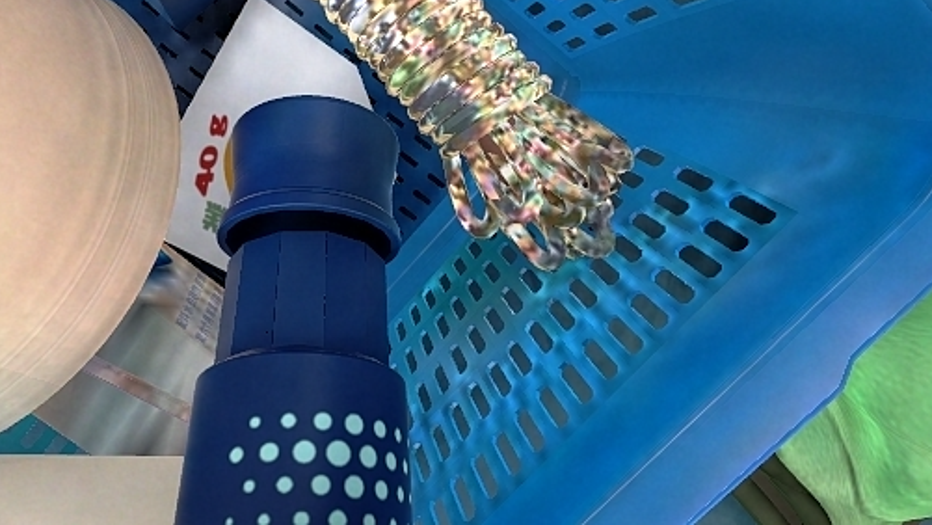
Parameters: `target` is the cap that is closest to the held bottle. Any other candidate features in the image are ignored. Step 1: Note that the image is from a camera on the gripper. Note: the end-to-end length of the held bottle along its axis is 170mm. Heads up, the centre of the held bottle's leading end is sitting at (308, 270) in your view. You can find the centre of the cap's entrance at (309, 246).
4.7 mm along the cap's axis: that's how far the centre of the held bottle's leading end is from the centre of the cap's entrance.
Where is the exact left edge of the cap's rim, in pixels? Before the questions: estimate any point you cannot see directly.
(225, 242)
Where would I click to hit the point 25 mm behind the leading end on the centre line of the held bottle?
(303, 363)
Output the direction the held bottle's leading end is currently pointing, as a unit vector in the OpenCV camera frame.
[-0.02, -0.81, 0.58]
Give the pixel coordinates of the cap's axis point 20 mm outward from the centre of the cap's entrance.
(304, 321)
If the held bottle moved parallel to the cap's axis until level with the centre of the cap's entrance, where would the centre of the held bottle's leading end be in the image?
(309, 254)
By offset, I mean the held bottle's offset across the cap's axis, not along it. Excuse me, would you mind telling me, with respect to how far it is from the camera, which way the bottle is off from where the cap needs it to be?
Too far from the camera
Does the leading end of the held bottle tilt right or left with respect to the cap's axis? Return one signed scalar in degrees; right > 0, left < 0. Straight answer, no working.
-1
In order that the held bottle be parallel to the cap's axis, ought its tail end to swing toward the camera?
no
